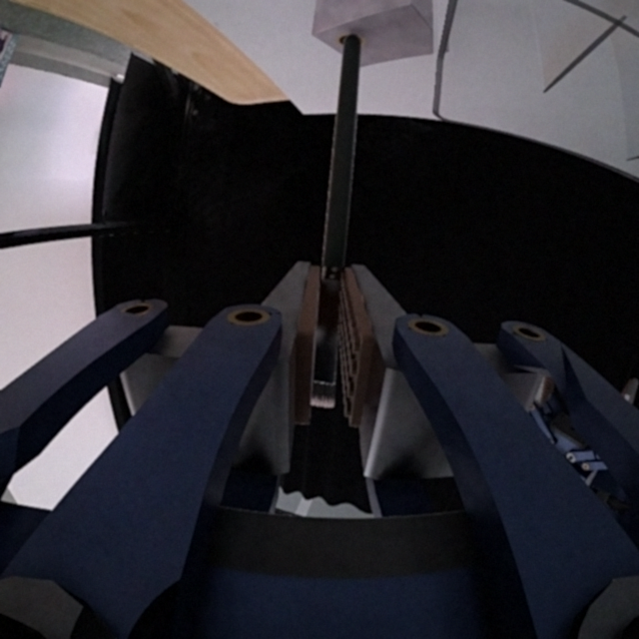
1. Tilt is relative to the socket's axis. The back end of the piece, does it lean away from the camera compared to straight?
No

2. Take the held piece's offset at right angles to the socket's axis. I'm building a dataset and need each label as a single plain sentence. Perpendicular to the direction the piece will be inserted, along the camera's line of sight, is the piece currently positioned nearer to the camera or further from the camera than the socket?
It is positioned nearer to the camera.

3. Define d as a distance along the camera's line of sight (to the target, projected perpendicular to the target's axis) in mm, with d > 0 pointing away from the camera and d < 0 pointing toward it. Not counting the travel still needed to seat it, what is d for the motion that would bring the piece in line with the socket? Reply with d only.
7.5

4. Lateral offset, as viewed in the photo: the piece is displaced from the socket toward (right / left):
Right

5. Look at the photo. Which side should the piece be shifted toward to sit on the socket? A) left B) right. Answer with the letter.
A

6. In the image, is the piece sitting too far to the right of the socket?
Yes
